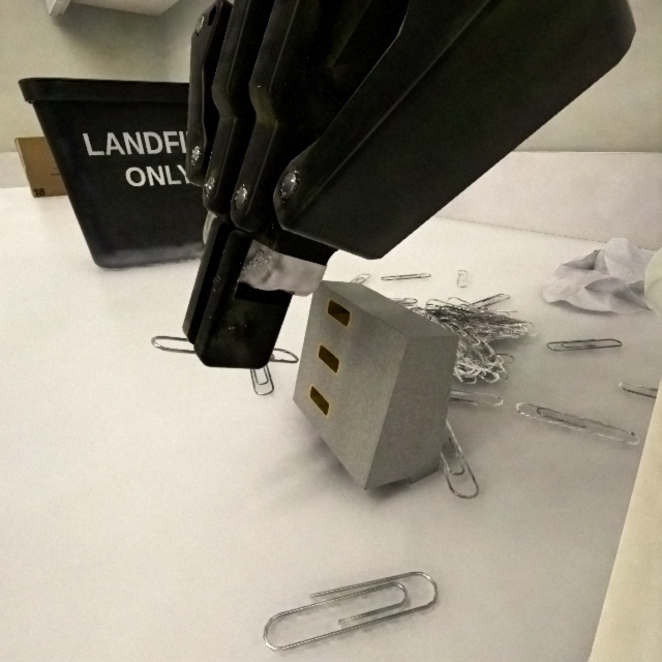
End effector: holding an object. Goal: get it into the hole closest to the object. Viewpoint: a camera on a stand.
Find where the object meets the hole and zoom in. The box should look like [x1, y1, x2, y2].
[250, 280, 390, 420]
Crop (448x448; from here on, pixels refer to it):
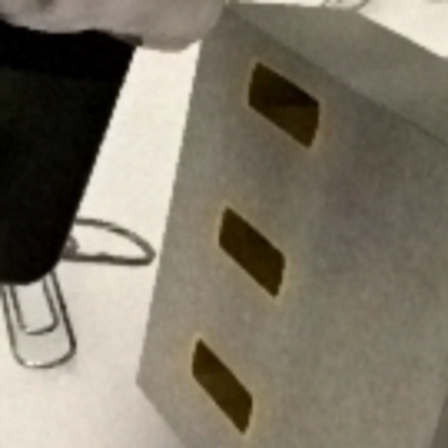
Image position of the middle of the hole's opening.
(250, 250)
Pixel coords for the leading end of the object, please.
(148, 245)
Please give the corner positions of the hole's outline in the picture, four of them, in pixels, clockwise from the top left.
(225, 202), (287, 257), (277, 301), (216, 243)
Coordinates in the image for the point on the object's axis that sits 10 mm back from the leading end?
(73, 238)
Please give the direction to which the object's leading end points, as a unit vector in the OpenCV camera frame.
[0.73, 0.12, 0.67]
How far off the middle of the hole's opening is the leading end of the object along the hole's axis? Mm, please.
15.9 mm
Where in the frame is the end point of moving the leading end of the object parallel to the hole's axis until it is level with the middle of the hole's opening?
(269, 239)
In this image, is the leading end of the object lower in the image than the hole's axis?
No
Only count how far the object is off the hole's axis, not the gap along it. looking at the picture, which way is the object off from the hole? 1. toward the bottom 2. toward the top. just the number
2
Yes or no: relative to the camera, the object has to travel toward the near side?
No
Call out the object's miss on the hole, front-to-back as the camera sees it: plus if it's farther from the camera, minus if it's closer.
-4.5 mm
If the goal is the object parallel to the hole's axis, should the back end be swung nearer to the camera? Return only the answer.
No
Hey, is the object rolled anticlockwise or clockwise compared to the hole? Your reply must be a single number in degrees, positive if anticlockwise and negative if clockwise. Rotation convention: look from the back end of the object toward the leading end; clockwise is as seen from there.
-1
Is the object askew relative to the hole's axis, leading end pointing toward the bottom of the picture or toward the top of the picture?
Down
